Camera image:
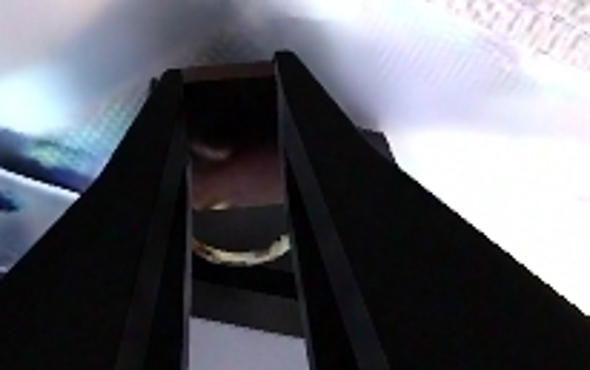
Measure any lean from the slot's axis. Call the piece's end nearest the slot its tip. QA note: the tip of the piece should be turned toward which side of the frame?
Left
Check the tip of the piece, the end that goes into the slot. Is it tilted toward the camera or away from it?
Away from it
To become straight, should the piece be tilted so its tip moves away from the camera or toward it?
It should be tilted so its tip moves toward the camera.
